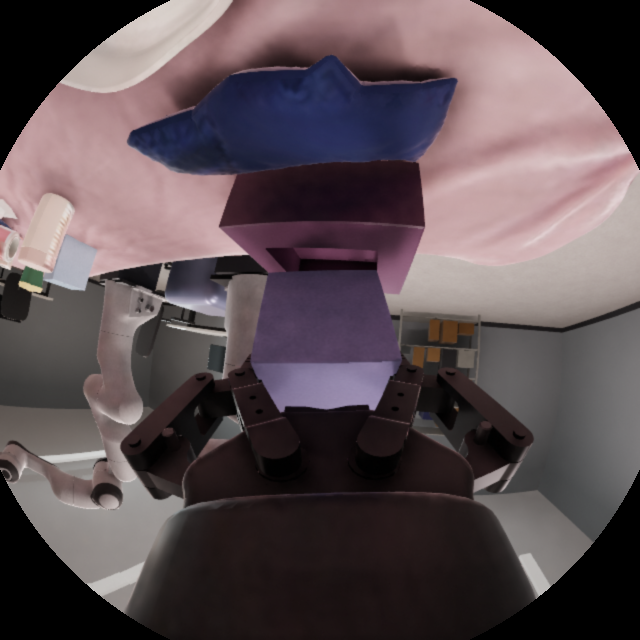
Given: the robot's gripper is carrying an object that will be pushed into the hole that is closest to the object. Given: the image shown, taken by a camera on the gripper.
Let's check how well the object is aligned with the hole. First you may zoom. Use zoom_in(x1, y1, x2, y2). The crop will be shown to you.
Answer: zoom_in(170, 190, 420, 440)
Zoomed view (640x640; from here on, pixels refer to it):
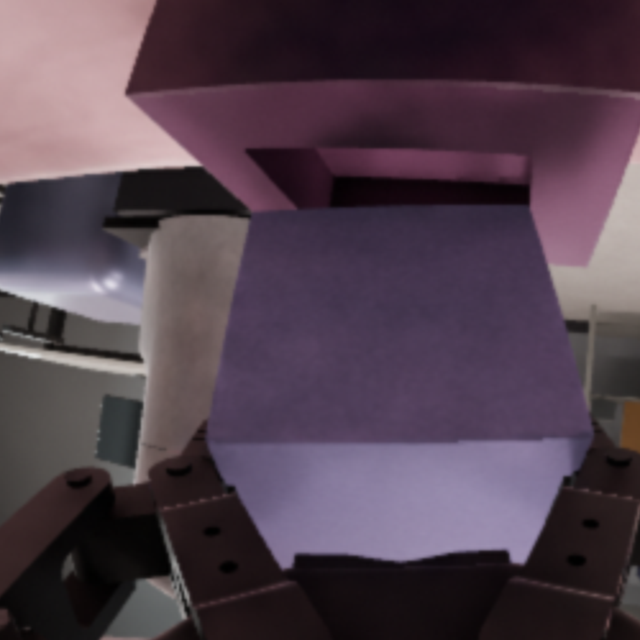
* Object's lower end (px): (393, 305)
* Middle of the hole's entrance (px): (404, 204)
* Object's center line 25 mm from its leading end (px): (394, 371)
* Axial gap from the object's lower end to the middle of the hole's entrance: 29 mm
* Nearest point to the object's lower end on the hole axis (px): (392, 301)
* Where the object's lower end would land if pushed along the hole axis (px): (405, 209)
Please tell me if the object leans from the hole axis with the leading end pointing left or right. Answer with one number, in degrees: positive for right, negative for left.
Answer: -6
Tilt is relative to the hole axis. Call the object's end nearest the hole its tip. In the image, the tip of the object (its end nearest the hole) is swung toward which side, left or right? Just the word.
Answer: left
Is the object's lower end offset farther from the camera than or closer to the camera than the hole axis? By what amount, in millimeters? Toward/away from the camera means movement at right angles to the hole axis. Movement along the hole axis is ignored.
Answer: 5 mm farther
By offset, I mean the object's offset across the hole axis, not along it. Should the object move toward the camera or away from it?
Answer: toward
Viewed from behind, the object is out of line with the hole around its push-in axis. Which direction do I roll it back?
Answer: Counterclockwise
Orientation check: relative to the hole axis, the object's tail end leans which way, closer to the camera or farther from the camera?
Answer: Closer
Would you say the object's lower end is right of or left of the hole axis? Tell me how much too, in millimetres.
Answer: 0 mm
